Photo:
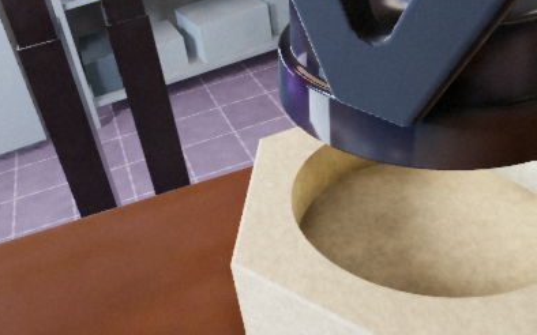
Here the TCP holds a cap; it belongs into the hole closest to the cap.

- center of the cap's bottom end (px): (428, 78)
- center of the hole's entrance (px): (428, 190)
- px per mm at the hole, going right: 4.6
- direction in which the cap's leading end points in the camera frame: [0.16, 0.84, 0.52]
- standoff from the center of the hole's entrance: 29.9 mm
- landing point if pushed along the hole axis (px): (427, 190)

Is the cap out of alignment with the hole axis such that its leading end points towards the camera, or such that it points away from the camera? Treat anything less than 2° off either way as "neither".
neither

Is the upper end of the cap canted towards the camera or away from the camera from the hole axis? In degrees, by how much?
towards, 1°

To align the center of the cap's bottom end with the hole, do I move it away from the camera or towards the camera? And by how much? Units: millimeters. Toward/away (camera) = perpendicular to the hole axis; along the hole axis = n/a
towards, 0.1 mm

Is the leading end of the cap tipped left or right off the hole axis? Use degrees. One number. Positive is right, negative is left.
-3
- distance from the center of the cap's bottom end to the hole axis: 0.2 mm
